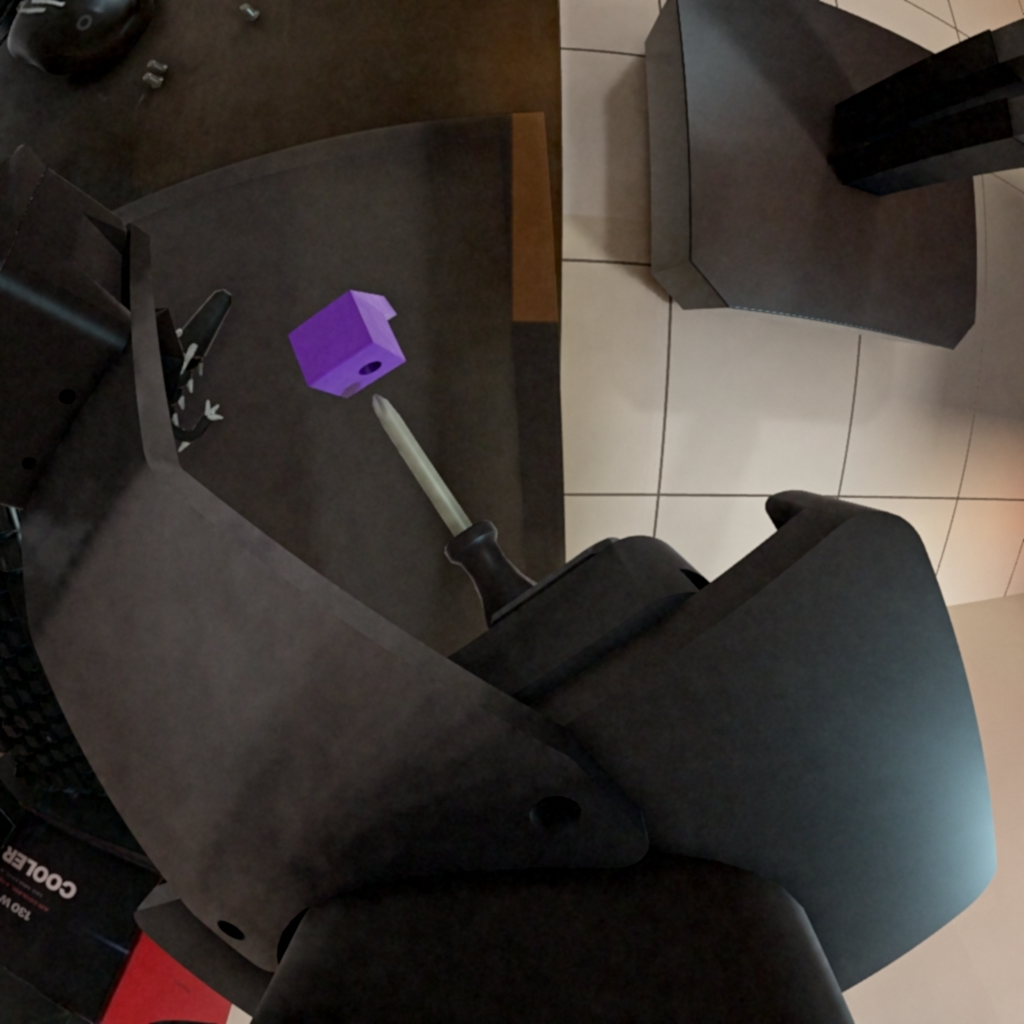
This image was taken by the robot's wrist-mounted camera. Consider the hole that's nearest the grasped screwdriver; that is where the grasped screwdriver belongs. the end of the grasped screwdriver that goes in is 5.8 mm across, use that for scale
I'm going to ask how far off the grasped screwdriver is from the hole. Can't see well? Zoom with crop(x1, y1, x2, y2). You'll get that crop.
crop(290, 340, 470, 520)
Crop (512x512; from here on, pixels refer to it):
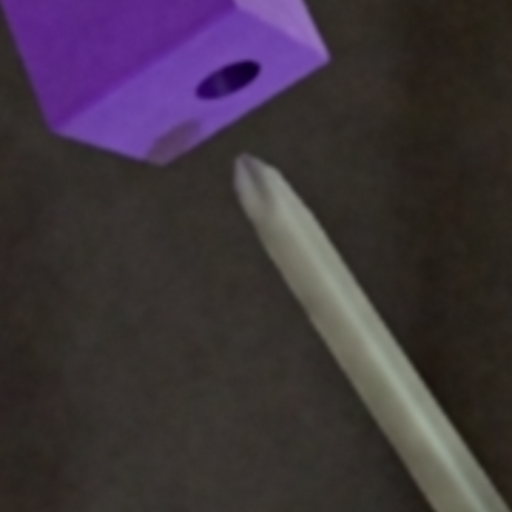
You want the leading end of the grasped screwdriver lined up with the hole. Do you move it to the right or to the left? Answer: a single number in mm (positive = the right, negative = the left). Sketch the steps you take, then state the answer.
Leading end at [241, 158], hole at [228, 80]
Gap along the axis ≈ 8.7 mm
Pushed straight in, it lands at [212, 91]
Its miss has a component of 19.2 px to the left
Scale that way ≈ 9.18 px/mm
Offset = 19.2 / 9.18 = 2.1 mm
=> 2.1
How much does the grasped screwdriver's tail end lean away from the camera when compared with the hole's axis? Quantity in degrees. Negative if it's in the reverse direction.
-10
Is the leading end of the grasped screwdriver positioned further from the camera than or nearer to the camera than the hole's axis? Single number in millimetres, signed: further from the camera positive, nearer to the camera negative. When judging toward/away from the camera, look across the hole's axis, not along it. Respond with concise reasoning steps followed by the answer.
Leading end at [241, 158], hole at [228, 80]
Gap along the axis ≈ 8.7 mm
Pushed straight in, it lands at [212, 91]
Its miss has a component of 3.5 px further from the camera
Scale that way ≈ 3.64 px/mm
Offset = 3.5 / 3.64 = 1.0 mm
=> 1.0
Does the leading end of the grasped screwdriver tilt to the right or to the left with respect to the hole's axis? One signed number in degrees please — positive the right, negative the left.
-7
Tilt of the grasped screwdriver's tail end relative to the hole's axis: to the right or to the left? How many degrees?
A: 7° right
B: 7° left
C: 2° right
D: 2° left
A
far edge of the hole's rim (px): [233, 93]
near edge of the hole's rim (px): [222, 67]
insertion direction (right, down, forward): [-0.44, -0.90, 0.04]
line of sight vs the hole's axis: 66°
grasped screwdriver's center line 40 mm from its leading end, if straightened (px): [396, 492]
